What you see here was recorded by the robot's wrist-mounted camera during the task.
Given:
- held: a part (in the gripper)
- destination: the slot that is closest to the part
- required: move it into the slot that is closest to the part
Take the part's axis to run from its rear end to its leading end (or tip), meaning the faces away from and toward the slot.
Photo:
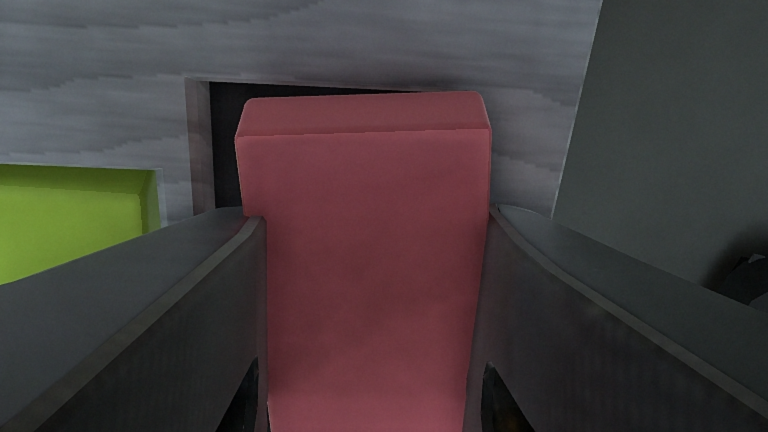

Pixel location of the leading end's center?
(372, 308)

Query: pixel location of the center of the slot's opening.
(318, 299)

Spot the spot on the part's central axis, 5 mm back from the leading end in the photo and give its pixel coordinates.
(372, 342)

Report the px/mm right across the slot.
10.4

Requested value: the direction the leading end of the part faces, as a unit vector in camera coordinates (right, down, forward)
[-0.02, -0.51, 0.86]

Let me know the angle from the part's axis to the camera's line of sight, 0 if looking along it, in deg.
36.3 deg

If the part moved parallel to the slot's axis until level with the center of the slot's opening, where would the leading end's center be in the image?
(371, 283)

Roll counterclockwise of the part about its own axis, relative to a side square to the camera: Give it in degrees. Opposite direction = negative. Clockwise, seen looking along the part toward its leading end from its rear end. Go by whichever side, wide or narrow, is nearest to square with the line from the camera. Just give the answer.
1.6

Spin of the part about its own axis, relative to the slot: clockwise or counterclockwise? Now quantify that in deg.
Counterclockwise, 5.6 deg

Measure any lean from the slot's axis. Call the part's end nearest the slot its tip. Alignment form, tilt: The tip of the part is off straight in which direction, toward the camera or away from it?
The tip is off straight by 6.2° away from the camera.

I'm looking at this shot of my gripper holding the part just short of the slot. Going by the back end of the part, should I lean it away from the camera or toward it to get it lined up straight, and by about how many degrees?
Away from the camera, 6.2°

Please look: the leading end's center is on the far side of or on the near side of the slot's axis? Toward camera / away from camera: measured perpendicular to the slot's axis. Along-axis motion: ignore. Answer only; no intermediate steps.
Near side

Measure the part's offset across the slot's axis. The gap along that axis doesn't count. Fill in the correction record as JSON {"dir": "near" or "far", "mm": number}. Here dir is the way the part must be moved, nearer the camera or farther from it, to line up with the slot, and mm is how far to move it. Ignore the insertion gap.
{"dir": "far", "mm": 2.0}
